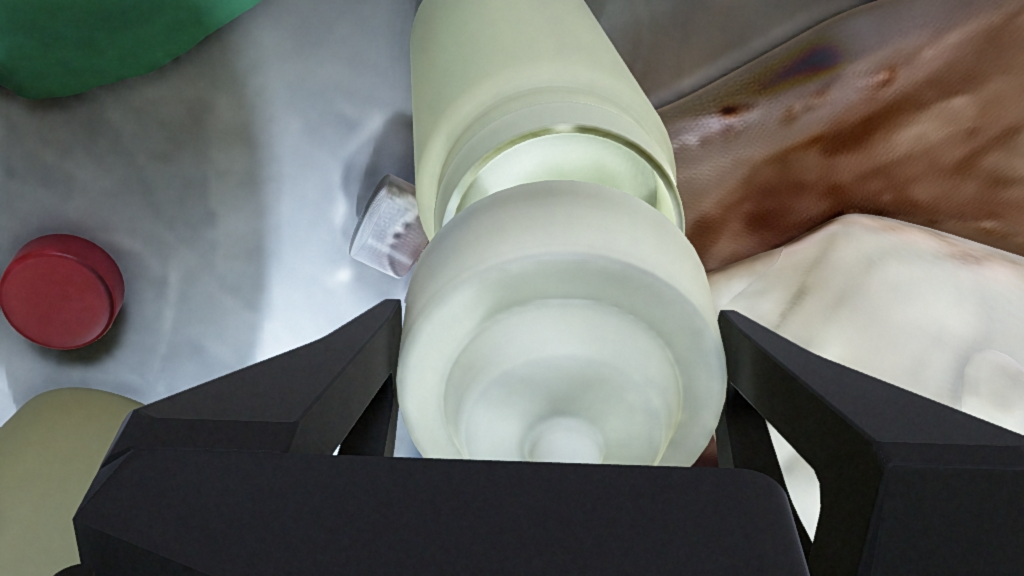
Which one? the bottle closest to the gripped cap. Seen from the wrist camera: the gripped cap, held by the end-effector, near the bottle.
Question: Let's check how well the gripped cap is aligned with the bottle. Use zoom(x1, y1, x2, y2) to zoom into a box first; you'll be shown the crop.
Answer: zoom(300, 16, 860, 576)
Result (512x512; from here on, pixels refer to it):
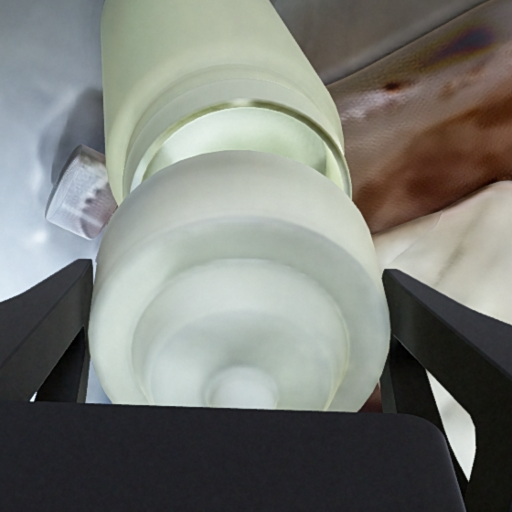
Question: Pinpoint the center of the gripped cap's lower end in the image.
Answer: [235, 275]
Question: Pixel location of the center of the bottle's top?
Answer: [241, 206]
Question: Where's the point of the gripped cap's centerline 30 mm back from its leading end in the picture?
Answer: [240, 369]
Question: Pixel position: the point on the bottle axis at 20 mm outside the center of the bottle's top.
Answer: [254, 248]
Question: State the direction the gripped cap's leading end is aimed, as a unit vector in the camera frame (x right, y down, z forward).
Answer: [0.01, -0.51, 0.86]
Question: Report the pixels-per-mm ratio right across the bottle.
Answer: 4.6
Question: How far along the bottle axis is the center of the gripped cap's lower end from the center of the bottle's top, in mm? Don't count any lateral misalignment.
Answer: 28.6 mm
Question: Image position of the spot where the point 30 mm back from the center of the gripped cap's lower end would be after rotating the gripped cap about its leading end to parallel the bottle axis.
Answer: [258, 361]
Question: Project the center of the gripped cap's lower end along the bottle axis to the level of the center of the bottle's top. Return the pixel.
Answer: [219, 212]
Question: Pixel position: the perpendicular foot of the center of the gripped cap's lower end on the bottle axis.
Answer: [260, 269]
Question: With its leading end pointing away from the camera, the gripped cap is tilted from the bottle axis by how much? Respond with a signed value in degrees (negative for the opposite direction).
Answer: -1
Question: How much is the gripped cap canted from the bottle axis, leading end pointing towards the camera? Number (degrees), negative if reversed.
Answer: 1
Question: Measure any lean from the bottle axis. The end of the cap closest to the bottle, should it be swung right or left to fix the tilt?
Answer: It should be swung left.
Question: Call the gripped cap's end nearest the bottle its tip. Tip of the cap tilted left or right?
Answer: Right
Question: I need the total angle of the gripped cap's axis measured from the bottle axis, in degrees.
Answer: 7 degrees
